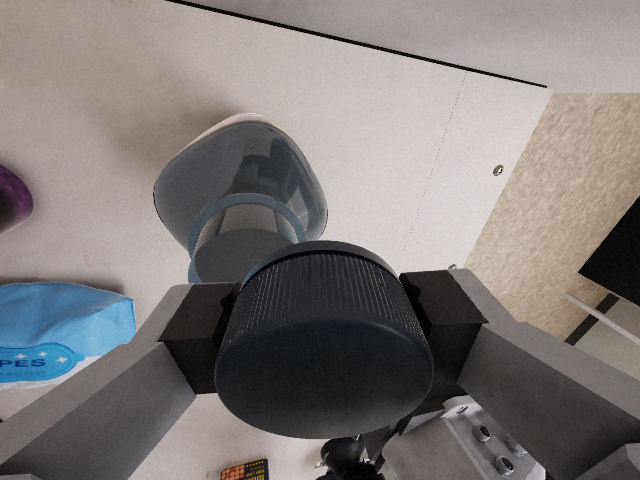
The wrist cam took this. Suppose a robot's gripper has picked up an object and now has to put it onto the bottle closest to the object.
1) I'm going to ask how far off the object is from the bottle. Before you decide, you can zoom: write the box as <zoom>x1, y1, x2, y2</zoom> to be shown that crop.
<zoom>100, 110, 460, 470</zoom>
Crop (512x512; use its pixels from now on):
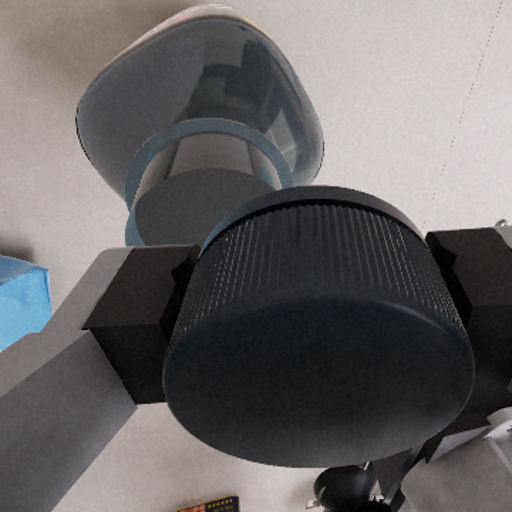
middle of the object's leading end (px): [315, 284]
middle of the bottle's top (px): [214, 239]
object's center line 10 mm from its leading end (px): [317, 337]
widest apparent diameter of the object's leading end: 233 px
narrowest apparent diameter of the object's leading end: 169 px
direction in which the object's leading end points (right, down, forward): [-0.03, -0.51, 0.86]
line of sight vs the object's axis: 47 deg

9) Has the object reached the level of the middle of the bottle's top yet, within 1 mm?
no
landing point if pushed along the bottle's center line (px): [294, 222]

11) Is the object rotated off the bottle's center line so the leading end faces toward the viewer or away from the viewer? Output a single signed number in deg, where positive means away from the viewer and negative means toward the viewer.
1

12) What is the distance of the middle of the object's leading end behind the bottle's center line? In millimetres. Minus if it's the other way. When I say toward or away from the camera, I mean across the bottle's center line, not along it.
0

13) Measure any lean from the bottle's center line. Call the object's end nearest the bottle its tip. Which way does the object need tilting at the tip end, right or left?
Left

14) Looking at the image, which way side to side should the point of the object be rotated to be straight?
Left

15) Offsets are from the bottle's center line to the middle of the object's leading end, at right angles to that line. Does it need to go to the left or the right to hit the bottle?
left

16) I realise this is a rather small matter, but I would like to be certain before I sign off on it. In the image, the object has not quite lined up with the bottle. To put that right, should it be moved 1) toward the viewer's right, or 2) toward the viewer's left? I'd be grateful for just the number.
2
